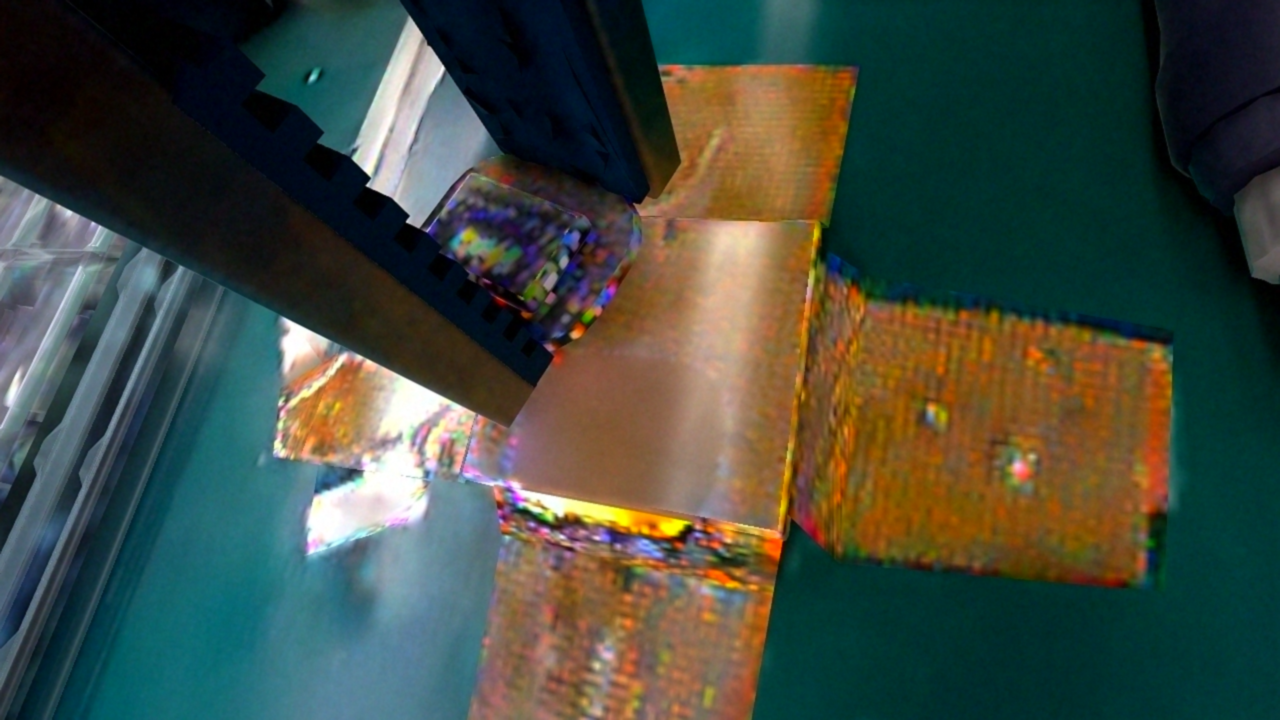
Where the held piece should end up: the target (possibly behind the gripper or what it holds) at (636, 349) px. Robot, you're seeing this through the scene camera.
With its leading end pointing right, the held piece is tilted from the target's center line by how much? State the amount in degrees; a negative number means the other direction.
0
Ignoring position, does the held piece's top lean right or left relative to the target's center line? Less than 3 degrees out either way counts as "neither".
neither
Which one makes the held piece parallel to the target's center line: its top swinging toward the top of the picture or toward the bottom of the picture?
Down
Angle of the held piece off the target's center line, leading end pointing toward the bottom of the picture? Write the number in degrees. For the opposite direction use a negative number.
+3
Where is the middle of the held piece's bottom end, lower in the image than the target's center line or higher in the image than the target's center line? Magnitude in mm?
Higher, 5.9 mm
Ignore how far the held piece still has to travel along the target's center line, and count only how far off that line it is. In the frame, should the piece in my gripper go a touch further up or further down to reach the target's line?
down
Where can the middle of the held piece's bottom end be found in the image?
(520, 247)
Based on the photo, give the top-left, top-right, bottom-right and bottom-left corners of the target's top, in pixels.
(528, 210), (825, 215), (787, 544), (452, 479)
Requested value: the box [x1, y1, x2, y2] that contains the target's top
[452, 210, 825, 544]
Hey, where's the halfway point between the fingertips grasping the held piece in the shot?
(520, 249)
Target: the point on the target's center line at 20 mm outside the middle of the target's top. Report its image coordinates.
(587, 290)
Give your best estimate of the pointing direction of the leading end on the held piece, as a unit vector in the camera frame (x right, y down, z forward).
[0.27, 0.38, 0.89]
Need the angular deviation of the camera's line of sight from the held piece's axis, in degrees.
43 degrees
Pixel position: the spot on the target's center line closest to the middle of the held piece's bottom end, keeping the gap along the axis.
(581, 283)
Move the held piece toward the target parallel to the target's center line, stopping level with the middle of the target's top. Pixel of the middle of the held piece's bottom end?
(585, 318)
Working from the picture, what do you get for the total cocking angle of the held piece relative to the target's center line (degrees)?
3 degrees
